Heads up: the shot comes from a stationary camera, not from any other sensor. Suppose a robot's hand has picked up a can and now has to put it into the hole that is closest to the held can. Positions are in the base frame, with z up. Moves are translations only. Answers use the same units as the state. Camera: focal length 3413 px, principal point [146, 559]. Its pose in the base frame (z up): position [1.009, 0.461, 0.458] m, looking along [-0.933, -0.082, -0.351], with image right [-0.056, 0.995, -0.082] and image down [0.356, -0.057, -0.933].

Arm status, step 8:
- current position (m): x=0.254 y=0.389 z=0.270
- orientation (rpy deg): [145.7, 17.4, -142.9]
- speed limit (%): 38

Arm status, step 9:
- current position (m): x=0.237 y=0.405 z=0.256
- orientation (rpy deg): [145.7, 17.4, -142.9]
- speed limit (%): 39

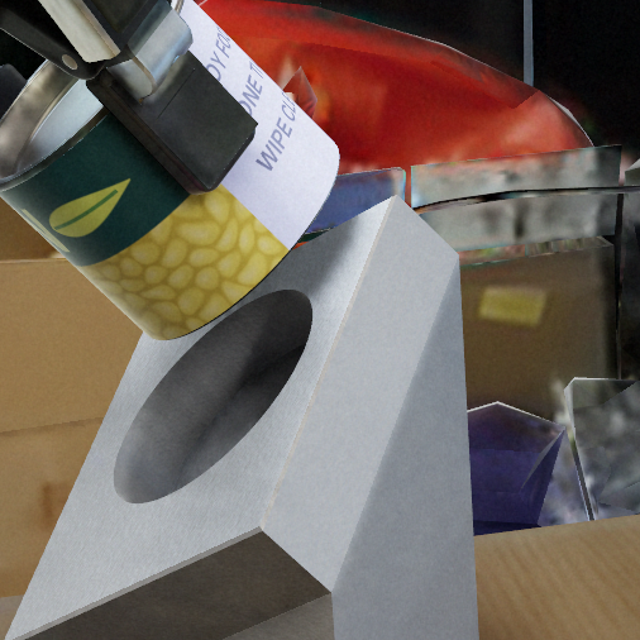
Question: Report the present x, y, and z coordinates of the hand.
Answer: x=0.237 y=0.405 z=0.256
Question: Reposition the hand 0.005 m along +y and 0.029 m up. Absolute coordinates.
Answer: x=0.237 y=0.410 z=0.285
